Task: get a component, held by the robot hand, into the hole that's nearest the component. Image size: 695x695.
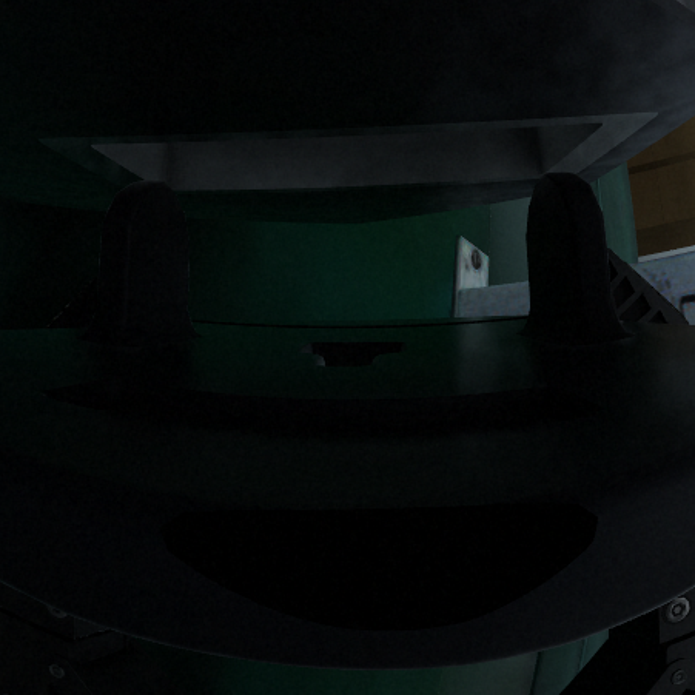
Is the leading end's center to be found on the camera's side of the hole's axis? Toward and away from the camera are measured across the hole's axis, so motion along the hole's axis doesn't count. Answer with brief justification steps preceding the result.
Leading end at (349, 182), hole at (346, 165)
Gap along the axis ≈ 3.4 mm
Pushed straight in, it lands at (348, 159)
Its miss has a component of 6.3 px towards the camera
Scale that way ≈ 1.87 px/mm
Offset = 6.3 / 1.87 = 3.4 mm
So: yes
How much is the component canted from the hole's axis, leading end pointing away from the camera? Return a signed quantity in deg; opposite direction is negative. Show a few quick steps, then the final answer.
If it were straight, the component would be seen about 77° from end-on
It's seen about 77° from end-on
Its tail end leans 77 - 77 = 0°
So: 0
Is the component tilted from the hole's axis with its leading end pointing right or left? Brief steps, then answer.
Leading end at (349, 182)
20 mm back along its center line: (351, 328)
If it were straight, that would be at (355, 328)
The difference has a component of 4.2 px left
At about 7.6 px/mm, that's 4.2 / 7.6 = 0.6 mm
Its tail end leans asin(0.6 / 20) = 2° that way, so its leading end points right
So: right
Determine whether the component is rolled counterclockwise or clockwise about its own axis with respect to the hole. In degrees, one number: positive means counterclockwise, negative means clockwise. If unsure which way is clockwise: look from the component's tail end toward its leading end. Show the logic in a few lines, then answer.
Across its leading end, its midline runs from (141, 182) to (568, 173)
Matched to the hole, that would run from (139, 181) to (567, 174)
So it's rolled about 1° counterclockwise
So: 1
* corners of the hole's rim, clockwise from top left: (87, 144), (606, 122), (543, 174), (162, 190)
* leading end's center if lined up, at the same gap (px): (347, 188)
